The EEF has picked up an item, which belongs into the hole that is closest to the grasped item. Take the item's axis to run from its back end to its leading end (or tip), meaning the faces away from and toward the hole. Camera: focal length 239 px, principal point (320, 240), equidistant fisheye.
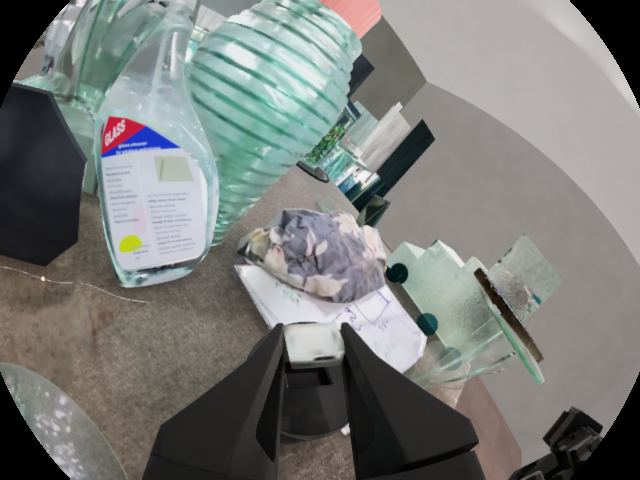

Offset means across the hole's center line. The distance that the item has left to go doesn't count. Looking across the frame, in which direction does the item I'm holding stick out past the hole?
To the right.
